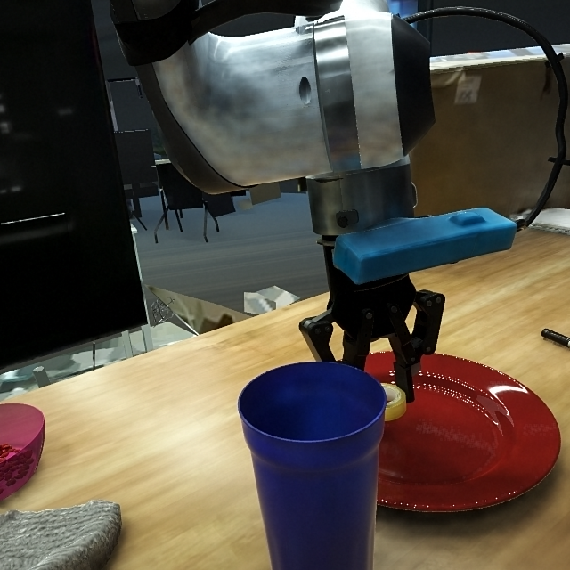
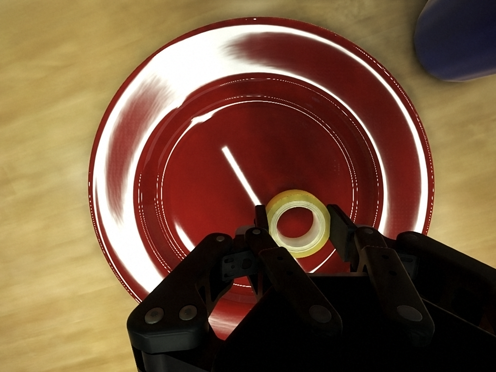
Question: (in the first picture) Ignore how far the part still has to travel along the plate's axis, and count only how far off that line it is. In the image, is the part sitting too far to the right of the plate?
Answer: No
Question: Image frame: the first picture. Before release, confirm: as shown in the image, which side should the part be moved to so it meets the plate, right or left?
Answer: Right
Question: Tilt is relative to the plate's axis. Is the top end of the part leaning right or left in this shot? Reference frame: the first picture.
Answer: Left.
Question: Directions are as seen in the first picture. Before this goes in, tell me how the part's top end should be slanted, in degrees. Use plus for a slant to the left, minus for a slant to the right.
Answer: -3°
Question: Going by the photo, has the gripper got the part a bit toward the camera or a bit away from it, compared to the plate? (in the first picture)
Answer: A bit toward the camera, 9.3 mm.
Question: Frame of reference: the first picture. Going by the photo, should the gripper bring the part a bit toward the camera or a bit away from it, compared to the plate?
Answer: A bit away from the camera, 9.3 mm.
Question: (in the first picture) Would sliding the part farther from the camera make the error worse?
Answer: No
